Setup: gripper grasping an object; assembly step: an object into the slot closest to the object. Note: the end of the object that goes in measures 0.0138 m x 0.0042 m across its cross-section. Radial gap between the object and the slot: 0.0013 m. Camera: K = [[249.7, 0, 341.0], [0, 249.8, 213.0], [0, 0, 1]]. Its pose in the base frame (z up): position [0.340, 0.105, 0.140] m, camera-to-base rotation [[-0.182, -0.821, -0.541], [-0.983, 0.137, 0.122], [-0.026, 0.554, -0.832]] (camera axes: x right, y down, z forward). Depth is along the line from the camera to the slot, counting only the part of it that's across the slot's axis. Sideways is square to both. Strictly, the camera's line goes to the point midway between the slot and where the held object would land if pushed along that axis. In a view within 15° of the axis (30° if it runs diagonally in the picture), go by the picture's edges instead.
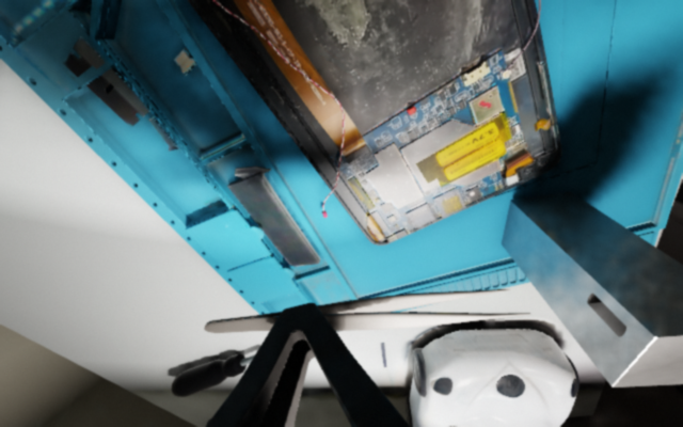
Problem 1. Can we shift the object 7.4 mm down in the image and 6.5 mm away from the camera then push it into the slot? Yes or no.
No. Roll the object 9° clockwise, as seen from its back end. Then make that move, and guide it straight in.
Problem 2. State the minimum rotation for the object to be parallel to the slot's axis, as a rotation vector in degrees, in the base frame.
[-1, 0, 1]
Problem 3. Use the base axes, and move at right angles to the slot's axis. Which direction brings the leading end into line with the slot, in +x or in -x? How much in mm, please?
9.4 mm -x
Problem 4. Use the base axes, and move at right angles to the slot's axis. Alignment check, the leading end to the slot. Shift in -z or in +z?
+z
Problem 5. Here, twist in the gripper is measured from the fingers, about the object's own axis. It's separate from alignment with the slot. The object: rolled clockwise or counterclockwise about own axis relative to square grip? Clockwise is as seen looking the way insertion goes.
Counterclockwise
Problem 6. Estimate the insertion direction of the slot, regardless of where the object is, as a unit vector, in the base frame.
[0.00, -1.00, 0.00]
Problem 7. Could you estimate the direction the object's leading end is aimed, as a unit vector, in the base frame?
[-0.02, -1.00, -0.02]
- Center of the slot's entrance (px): [605, 314]
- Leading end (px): [519, 300]
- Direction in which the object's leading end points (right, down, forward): [0.99, -0.13, -0.09]
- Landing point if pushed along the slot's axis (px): [608, 293]
